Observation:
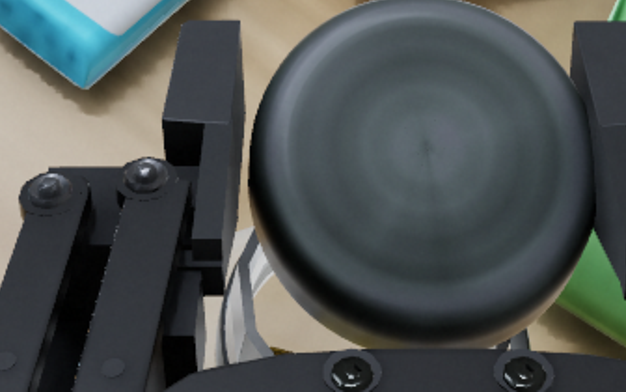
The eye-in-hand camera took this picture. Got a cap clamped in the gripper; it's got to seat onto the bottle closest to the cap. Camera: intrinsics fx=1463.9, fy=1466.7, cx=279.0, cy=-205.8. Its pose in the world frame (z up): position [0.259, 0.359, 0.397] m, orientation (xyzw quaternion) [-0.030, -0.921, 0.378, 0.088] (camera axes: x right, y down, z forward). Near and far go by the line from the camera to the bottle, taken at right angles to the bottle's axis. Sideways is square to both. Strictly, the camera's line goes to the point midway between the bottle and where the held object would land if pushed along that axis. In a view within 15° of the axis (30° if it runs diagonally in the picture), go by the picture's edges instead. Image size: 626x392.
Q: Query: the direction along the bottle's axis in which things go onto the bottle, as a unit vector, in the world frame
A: [0.00, 0.00, -1.00]
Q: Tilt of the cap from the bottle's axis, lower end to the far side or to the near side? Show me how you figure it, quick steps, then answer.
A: If it were straight, the cap would be seen about 33° from end-on
It's seen about 18° from end-on
Its upper end leans 33 - 18 = 15° to the near side, so its lower end points to the far side
Final answer: far side
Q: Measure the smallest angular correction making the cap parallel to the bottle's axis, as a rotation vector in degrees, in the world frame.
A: [12, -9, 0]
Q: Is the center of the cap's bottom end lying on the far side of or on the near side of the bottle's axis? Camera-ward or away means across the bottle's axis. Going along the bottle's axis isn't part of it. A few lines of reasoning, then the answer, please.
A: Lower end at [418, 182], bottle at [377, 290]
Gap along the axis ≈ 14.4 mm
Pushed straight on, it lands at [395, 240]
Its miss has a component of 52.6 px to the far side
Scale that way ≈ 7.07 px/mm
Offset = 52.6 / 7.07 = 7.4 mm
Final answer: far side
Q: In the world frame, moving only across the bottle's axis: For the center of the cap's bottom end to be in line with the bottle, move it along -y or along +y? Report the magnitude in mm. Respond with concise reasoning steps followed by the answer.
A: Move right ≈ 0.3 mm, along [-0.87, 0.50, 0.00]
Move to the far side ≈ -7.4 mm, along [-0.50, -0.87, 0.00]
y: 0.3 × 0.5 + -7.4 × -0.87 = 6.6 mm
Final answer: +y, 6.6 mm
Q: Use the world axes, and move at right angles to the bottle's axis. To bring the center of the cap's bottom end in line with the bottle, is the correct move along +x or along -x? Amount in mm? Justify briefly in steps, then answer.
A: Move right ≈ 0.3 mm, along [-0.87, 0.50, 0.00]
Move to the far side ≈ -7.4 mm, along [-0.50, -0.87, 0.00]
x: 0.3 × -0.87 + -7.4 × -0.5 = 3.4 mm
Final answer: +x, 3.4 mm
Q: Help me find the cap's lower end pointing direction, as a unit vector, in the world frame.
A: [-0.16, -0.20, -0.97]
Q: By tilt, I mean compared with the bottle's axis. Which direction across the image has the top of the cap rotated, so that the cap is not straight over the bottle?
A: Left
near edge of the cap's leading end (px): [354, 346]
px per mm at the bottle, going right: 8.1
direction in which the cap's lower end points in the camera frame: [0.00, 0.53, 0.84]
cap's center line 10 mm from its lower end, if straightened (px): [435, 138]
